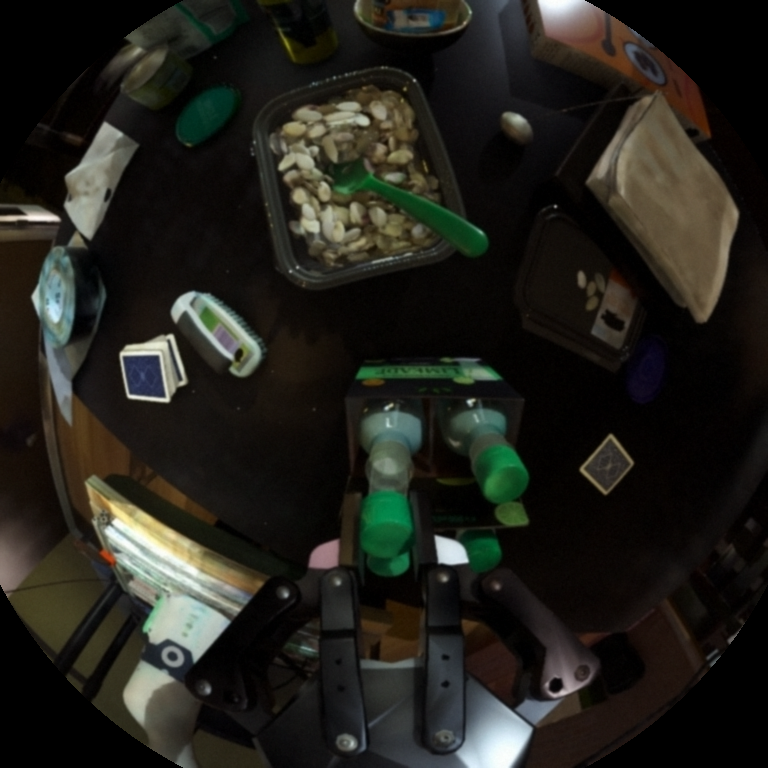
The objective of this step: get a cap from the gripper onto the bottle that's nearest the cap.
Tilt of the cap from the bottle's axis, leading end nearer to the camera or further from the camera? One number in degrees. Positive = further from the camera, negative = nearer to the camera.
0
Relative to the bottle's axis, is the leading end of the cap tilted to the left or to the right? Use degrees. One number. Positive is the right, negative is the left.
-5
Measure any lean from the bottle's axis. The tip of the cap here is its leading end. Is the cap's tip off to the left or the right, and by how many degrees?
The left, 5°
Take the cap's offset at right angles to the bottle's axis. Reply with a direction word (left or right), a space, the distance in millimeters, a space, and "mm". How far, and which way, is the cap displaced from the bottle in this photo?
left 0.9 mm
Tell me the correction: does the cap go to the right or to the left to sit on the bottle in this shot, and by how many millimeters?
To the right, 0.9 millimeters
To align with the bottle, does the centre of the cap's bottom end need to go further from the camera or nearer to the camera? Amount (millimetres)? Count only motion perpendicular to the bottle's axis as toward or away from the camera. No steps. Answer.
Nearer, 3.1 mm
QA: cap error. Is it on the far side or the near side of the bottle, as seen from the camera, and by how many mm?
Far side, 3.1 mm
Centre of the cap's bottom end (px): [385, 510]
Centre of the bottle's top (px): [388, 492]
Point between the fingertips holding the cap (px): [385, 503]
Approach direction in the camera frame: [0.05, -0.30, 0.95]
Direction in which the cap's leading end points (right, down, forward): [-0.04, -0.30, 0.95]
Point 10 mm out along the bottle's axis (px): [387, 505]
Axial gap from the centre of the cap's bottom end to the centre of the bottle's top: 10.4 mm
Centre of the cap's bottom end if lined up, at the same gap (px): [387, 505]
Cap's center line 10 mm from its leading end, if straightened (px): [384, 525]
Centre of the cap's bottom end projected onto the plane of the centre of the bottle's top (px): [386, 496]
